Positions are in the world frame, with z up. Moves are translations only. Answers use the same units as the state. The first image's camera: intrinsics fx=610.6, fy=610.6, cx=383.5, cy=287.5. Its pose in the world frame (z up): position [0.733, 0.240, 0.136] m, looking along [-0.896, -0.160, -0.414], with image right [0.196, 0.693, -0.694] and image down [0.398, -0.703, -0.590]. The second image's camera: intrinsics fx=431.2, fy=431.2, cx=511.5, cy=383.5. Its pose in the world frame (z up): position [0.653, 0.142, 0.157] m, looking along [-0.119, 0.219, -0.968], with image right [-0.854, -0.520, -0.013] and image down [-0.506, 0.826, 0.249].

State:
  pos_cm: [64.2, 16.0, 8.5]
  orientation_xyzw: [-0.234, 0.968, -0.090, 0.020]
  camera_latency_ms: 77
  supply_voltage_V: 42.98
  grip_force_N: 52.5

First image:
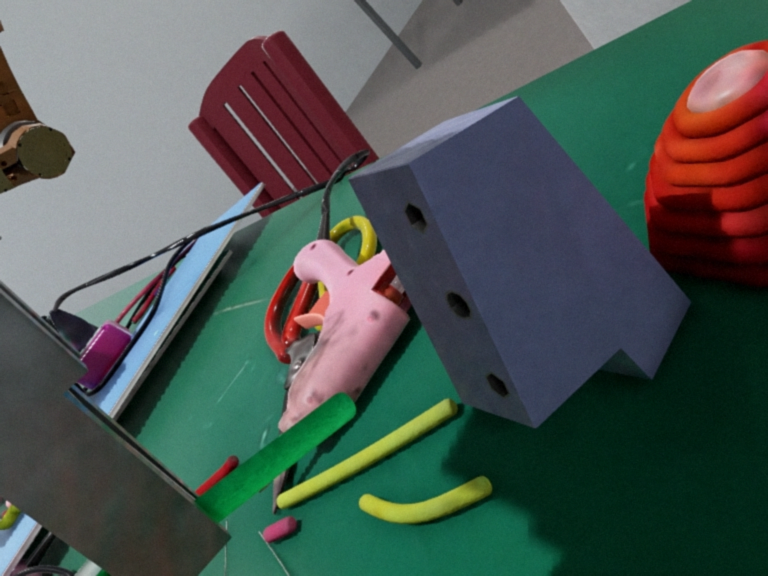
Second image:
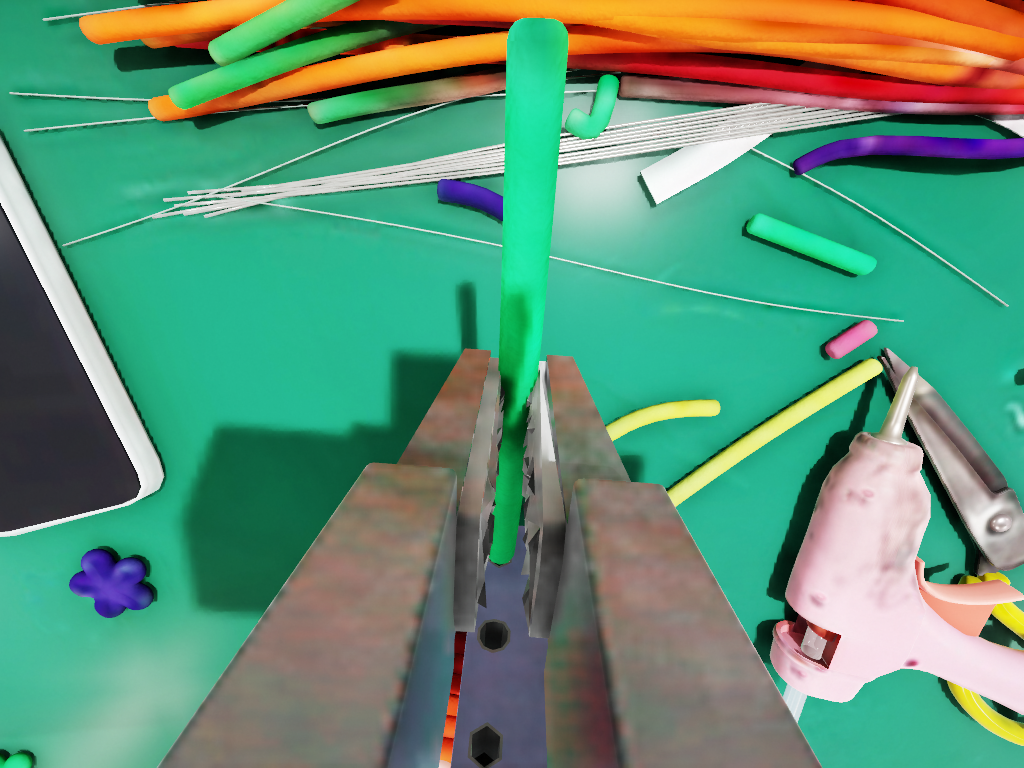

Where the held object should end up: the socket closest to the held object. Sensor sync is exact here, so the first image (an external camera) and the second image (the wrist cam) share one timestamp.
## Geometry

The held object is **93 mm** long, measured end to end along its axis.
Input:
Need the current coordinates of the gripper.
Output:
[64.2, 16.0, 8.5]
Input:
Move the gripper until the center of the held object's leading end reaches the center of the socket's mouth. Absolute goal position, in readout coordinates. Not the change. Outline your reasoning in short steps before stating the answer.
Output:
Now at [64.2, 16.0, 8.5]
Move by [-1.5, 2.9, -1.1]
x: 64.2 - 1.5 = 62.7
y: 16.0 + 2.9 = 18.9
z: 8.5 - 1.1 = 7.4
Final answer: [62.7, 18.9, 7.4]
